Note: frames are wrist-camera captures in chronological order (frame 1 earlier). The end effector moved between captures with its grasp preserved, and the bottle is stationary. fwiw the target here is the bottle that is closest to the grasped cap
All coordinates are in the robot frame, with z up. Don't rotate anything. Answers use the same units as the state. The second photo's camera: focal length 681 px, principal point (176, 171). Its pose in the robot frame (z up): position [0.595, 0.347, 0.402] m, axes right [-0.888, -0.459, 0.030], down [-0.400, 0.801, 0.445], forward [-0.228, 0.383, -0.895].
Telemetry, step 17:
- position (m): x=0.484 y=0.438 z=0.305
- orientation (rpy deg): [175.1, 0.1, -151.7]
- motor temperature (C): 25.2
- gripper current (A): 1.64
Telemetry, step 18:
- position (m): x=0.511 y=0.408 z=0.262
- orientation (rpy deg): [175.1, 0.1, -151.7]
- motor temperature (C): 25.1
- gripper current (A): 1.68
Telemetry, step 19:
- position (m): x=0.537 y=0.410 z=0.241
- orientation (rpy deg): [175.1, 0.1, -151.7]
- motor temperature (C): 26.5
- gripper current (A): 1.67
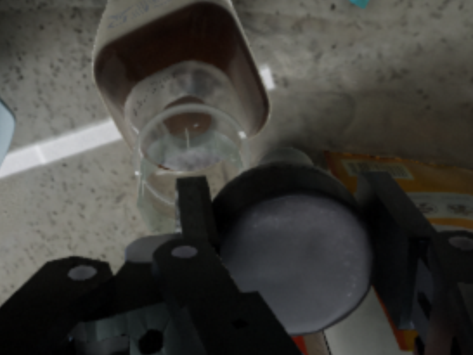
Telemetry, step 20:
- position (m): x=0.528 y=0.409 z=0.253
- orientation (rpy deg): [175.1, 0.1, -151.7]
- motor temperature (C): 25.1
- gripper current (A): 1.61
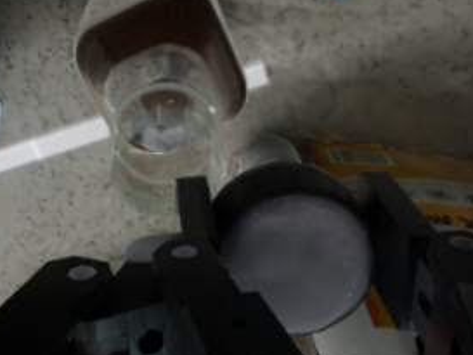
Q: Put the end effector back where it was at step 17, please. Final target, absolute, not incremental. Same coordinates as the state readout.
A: x=0.484 y=0.438 z=0.305
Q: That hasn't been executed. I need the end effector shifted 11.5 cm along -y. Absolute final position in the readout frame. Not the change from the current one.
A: x=0.528 y=0.294 z=0.253
